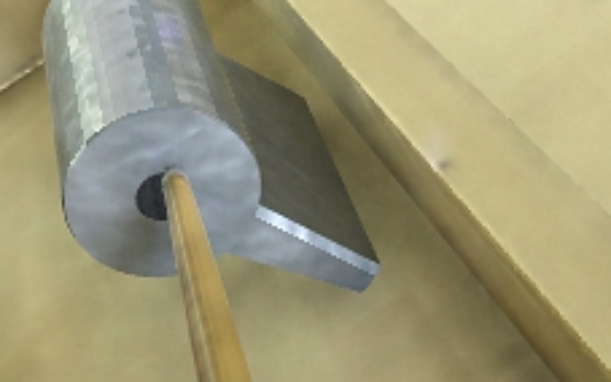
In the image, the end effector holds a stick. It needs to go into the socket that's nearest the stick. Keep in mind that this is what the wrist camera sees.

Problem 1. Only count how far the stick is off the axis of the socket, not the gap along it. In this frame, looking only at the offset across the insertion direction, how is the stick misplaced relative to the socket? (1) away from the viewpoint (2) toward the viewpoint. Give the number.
2
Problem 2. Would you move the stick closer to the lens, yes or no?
No
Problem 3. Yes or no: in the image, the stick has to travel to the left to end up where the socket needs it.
Yes
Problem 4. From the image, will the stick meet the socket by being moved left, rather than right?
Yes
